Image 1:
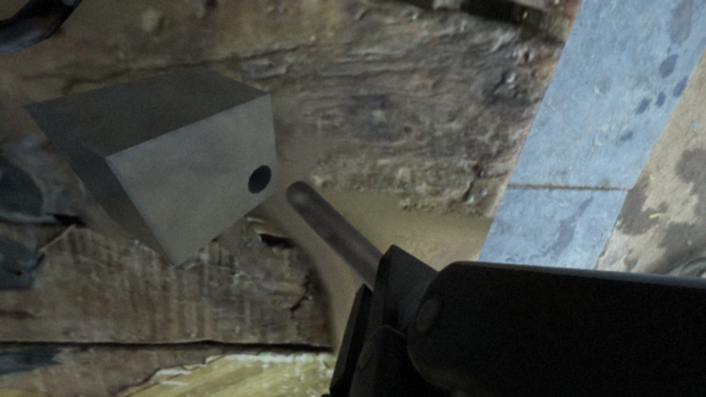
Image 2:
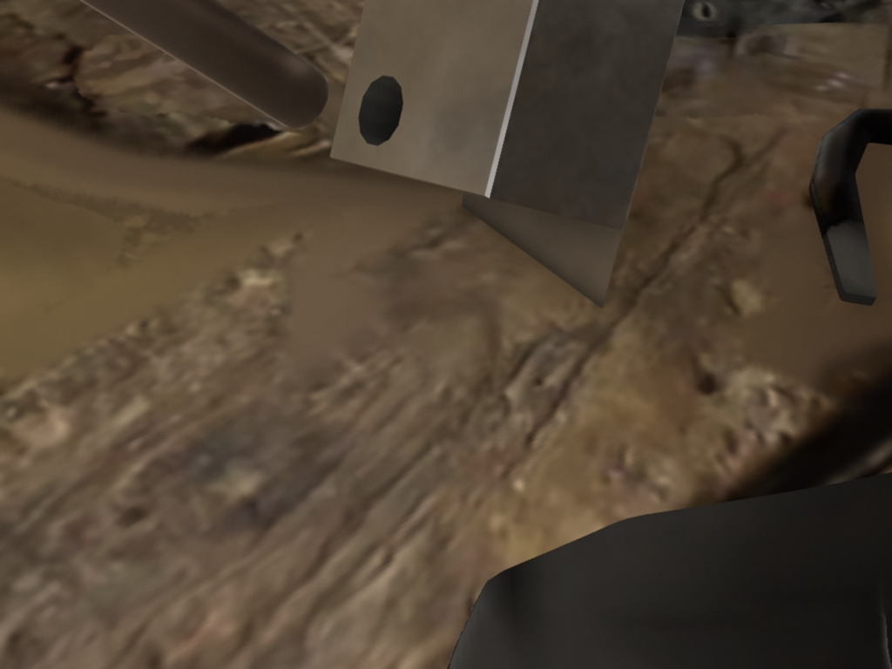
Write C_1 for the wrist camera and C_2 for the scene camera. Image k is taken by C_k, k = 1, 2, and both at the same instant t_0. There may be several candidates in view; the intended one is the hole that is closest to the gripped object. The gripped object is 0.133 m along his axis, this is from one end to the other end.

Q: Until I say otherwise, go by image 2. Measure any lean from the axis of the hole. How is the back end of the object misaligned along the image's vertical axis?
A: Tilted up

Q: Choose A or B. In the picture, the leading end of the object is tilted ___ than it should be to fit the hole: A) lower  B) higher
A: A

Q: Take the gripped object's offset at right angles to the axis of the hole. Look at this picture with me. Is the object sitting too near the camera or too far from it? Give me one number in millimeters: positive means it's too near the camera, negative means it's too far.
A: +1.6 mm

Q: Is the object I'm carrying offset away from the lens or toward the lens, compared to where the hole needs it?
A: It's offset toward the lens.

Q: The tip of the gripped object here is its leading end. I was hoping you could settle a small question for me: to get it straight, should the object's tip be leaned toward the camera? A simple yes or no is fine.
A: No

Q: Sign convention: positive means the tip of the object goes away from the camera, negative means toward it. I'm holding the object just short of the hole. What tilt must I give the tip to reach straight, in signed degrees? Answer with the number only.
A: 5
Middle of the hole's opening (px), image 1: (260, 179)
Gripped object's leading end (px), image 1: (292, 188)
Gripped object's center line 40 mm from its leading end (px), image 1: (357, 250)
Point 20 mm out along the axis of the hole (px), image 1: (295, 198)
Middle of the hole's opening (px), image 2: (380, 110)
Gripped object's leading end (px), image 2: (318, 107)
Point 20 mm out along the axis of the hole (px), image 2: (298, 86)
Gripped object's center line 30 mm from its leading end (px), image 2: (182, 24)
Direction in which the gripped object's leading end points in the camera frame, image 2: [0.68, 0.33, 0.66]
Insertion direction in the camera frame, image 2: [0.71, 0.07, 0.70]
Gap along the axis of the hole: 0.0157 m
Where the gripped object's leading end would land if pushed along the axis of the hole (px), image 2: (381, 125)
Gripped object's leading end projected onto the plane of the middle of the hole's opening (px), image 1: (264, 174)
